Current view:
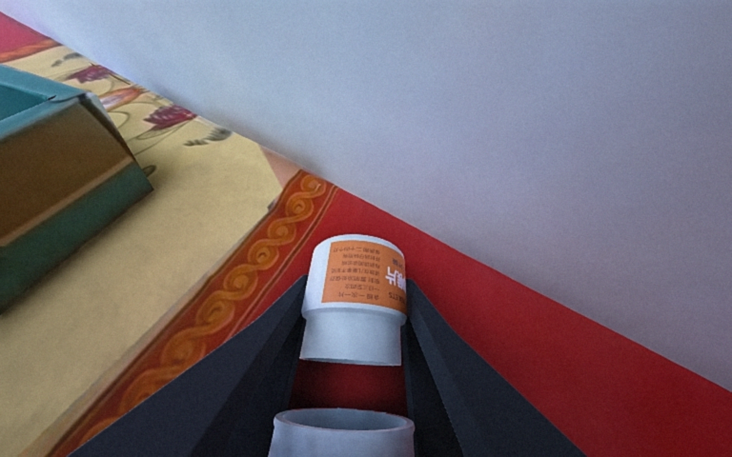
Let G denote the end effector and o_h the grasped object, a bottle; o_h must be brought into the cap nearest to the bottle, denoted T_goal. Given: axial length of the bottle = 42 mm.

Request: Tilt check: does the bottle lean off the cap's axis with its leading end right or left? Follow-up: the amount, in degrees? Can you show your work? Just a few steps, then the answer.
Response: Leading end at [350, 362]
30 mm back along its center line: [357, 281]
If it were straight, that would be at [356, 281]
The difference has a component of 0.5 px right
At about 2.33 px/mm, that's 0.5 / 2.33 = 0.2 mm
Its tail end leans asin(0.2 / 30) = 0° that way
Final answer: 0 degrees
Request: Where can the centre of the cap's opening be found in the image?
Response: [345, 417]
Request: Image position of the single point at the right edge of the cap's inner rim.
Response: [405, 420]
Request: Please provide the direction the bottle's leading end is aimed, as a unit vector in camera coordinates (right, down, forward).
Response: [-0.05, 0.84, -0.55]
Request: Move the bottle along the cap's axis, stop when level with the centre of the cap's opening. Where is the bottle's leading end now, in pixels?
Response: [346, 416]
